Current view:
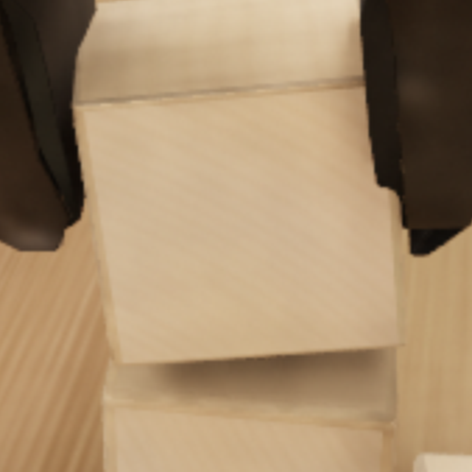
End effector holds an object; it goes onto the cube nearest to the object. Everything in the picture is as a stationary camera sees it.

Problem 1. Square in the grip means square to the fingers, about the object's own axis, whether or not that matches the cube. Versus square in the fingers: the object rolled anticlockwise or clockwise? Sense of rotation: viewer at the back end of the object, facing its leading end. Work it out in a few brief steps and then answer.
Across its leading end, its midline runs from (109, 296) to (388, 272)
Square in the fingers, that would run from (111, 285) to (389, 283)
So it's rolled about 9° anticlockwise
Final answer: anticlockwise
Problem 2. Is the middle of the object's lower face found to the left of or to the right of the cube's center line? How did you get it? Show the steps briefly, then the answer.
Leading end at (247, 284), cube at (254, 325)
Gap along the axis ≈ 5.4 mm
Pushed straight on, it lands at (246, 324)
Its miss has a component of 8.1 px to the left
Scale that way ≈ 8.94 px/mm
Offset = 8.1 / 8.94 = 0.9 mm
Final answer: left
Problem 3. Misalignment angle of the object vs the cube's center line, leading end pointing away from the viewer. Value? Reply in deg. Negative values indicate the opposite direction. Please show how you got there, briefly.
If it were straight, the object would be seen about 56° from end-on
It's seen about 59° from end-on
Its back end leans 59 - 56 = 3° away from the viewer, so its leading end points toward the viewer
Final answer: -3
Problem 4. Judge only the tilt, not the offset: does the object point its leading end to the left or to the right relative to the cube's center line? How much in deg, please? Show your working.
Leading end at (247, 284)
20 mm back along its center line: (232, 122)
If it were straight, that would be at (250, 127)
The difference has a component of 18.6 px to the left
At about 9.53 px/mm, that's 18.6 / 9.53 = 2.0 mm
Its back end leans asin(2.0 / 20) = 6° that way, so its leading end points to the right
Final answer: right, 6 degrees
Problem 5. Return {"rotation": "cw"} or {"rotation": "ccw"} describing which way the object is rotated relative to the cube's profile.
{"rotation": "ccw"}
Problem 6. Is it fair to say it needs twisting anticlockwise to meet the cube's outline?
No
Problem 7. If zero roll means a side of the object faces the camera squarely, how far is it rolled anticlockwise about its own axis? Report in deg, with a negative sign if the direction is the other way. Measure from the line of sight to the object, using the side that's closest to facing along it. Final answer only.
1
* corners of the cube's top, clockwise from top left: (133, 245), (395, 262), (400, 421), (96, 396)
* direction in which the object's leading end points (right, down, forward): [0.13, 0.91, 0.40]
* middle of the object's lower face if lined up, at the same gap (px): (255, 286)
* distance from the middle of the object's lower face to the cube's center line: 0.9 mm
